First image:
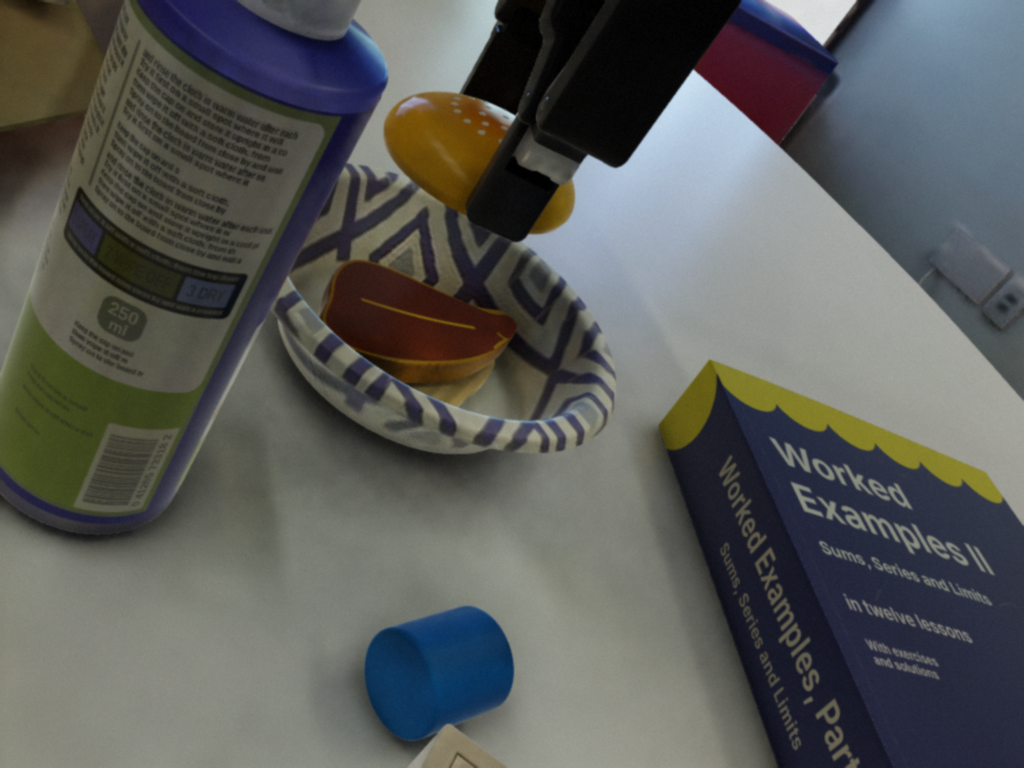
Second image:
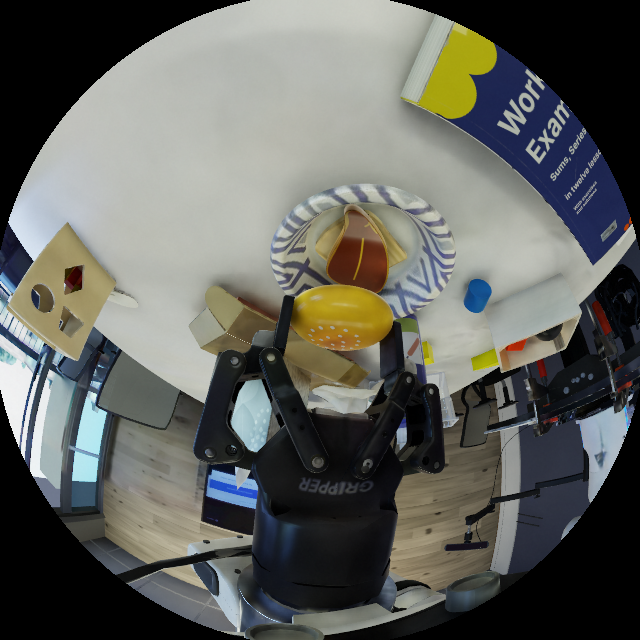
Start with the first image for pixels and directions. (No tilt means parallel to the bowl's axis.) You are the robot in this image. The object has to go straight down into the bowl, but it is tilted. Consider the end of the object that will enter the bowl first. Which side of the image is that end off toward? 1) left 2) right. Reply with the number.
2
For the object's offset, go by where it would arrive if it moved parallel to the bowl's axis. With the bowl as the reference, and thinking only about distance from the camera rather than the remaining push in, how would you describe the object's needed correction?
Closer to the camera
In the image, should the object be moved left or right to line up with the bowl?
Right
